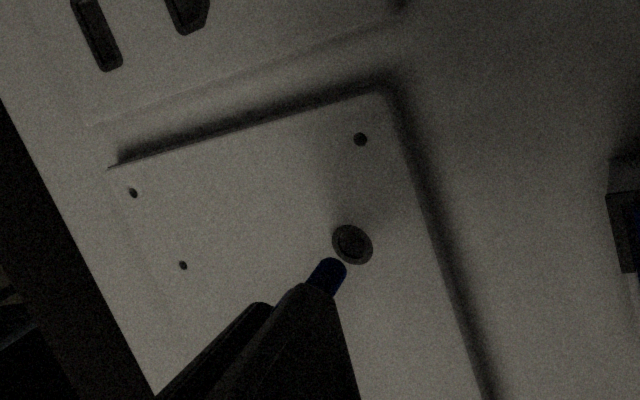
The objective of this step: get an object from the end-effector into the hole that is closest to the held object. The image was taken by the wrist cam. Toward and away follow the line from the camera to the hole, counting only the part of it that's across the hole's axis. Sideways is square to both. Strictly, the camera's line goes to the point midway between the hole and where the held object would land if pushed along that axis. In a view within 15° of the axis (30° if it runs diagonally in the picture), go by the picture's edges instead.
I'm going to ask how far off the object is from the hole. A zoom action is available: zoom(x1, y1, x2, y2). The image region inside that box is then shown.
zoom(290, 210, 400, 320)
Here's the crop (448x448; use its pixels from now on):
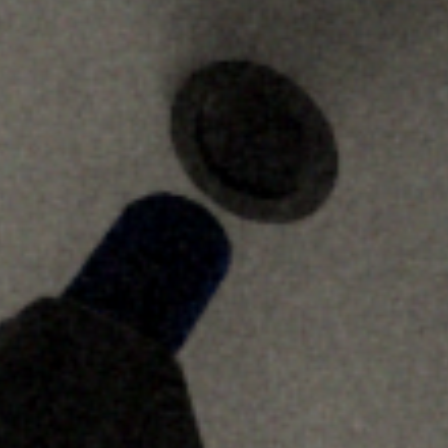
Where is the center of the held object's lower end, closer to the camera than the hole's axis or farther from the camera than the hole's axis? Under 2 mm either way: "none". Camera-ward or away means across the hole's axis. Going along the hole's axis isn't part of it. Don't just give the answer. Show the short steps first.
Leading end at (173,244), hole at (252,143)
Gap along the axis ≈ 9.0 mm
Pushed straight in, it lands at (229,179)
Its miss has a component of 41.7 px farther from the camera
Scale that way ≈ 11.12 px/mm
Offset = 41.7 / 11.12 = 3.8 mm
So: farther
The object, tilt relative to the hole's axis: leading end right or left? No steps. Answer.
left
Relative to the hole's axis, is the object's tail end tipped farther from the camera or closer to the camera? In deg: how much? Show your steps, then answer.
If it were straight, the object would be seen about 42° from end-on
It's seen about 34° from end-on
Its tail end leans 42 - 34 = 8° closer to the camera, so its leading end points farther from the camera
So: 8° closer
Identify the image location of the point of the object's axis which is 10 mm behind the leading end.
(123,318)
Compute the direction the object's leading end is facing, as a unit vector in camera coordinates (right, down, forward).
[0.34, -0.36, 0.87]
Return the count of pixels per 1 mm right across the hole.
14.5
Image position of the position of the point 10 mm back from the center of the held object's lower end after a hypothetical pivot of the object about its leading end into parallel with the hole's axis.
(104,324)
